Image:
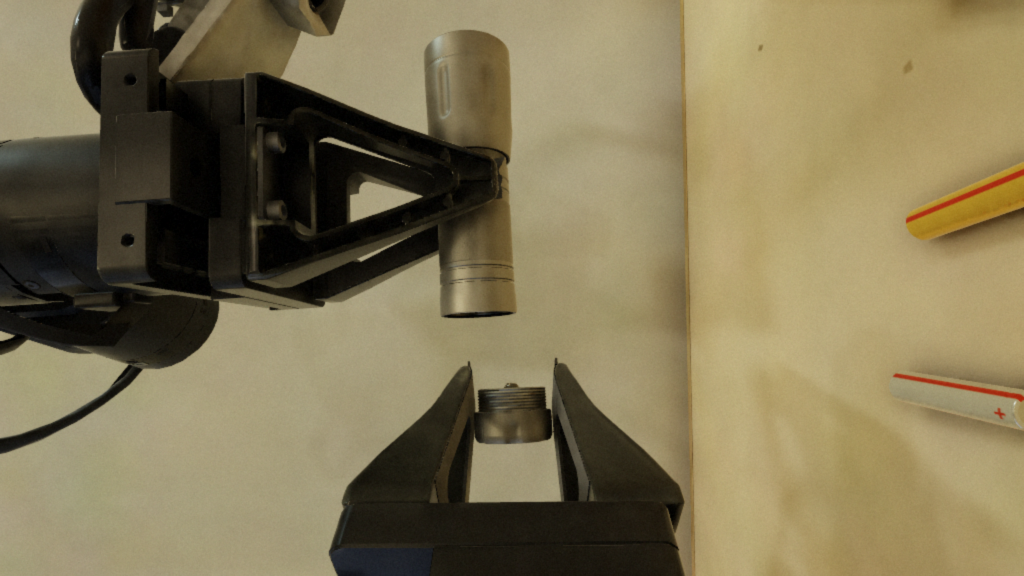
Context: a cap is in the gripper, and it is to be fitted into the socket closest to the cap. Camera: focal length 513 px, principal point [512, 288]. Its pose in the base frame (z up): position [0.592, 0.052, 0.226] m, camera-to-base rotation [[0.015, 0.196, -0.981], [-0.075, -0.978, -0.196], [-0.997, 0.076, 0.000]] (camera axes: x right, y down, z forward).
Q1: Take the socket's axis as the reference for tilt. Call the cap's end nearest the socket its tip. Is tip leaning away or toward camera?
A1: away
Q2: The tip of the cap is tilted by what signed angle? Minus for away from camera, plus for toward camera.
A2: -5°
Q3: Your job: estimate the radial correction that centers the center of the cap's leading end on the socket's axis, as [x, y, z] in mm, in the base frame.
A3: [3.2, 1.3, 9.9]
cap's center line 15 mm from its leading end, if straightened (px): [513, 426]
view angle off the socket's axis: 86°
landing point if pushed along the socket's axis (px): [507, 314]
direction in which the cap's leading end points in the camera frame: [-0.04, -0.98, 0.21]
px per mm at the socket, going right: 2.9
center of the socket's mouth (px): [479, 314]
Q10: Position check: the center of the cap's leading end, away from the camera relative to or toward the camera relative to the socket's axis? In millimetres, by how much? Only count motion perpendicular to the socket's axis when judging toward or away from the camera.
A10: Hard to tell from this view: somewhere between 1.0 mm toward and 17.0 mm away. I'd look again from closer, or from another side.
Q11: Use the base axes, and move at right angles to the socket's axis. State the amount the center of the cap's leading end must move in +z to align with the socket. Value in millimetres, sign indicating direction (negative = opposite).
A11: 9.9
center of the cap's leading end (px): [511, 382]
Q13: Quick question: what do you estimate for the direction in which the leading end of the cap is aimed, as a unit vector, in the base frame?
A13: [-0.39, 0.92, -0.03]
